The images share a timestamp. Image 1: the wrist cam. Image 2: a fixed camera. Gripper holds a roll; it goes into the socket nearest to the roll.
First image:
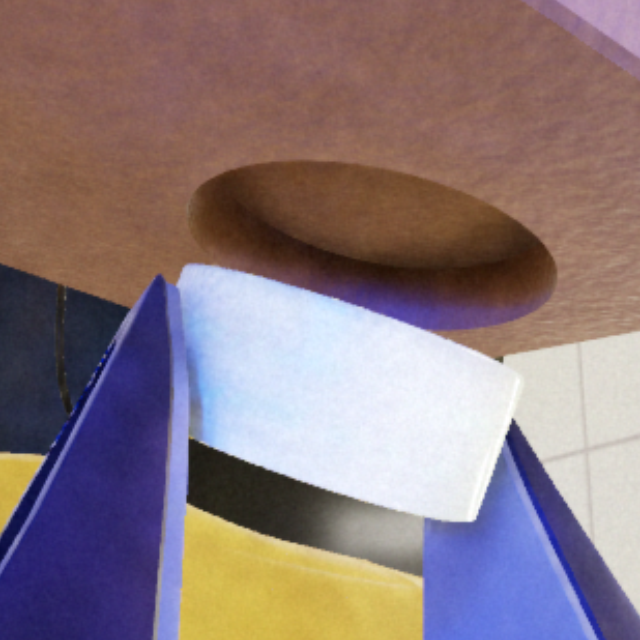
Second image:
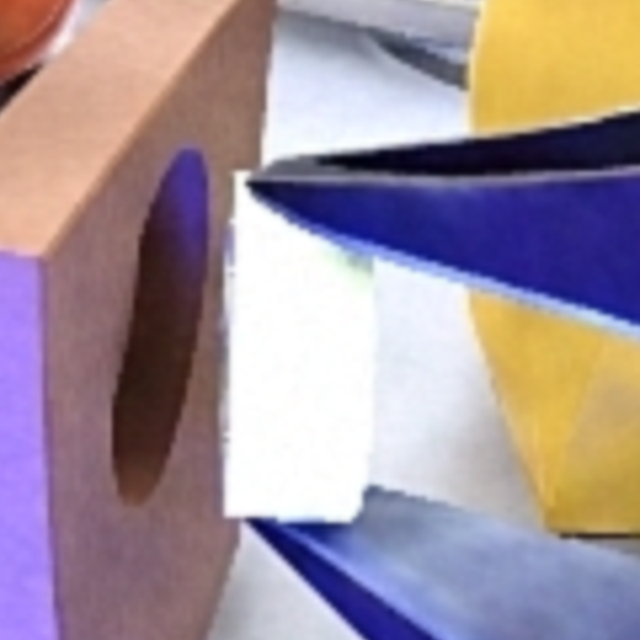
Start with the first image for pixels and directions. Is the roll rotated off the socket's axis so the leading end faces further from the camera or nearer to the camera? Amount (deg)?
Nearer, 12 degrees

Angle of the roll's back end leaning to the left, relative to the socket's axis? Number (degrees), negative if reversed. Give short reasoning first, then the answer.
Leading end at (352, 324)
10 mm back along its center line: (327, 398)
If it were straight, that would be at (336, 399)
The difference has a component of 9.5 px to the left
At about 7.95 px/mm, that's 9.5 / 7.95 = 1.2 mm
Its back end leans asin(1.2 / 10) = 7° that way, so its leading end points to the right
Answer: 7
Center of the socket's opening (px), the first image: (365, 264)
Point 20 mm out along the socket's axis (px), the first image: (334, 410)
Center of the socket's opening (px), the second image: (163, 328)
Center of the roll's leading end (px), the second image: (224, 343)
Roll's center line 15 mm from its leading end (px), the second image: (334, 346)
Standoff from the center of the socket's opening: 8.8 mm
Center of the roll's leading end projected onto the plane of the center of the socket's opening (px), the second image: (162, 332)
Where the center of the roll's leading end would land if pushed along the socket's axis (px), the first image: (365, 261)

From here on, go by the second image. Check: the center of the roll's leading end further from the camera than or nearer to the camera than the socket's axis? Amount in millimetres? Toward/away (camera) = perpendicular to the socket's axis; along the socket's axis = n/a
Nearer, 0.3 mm
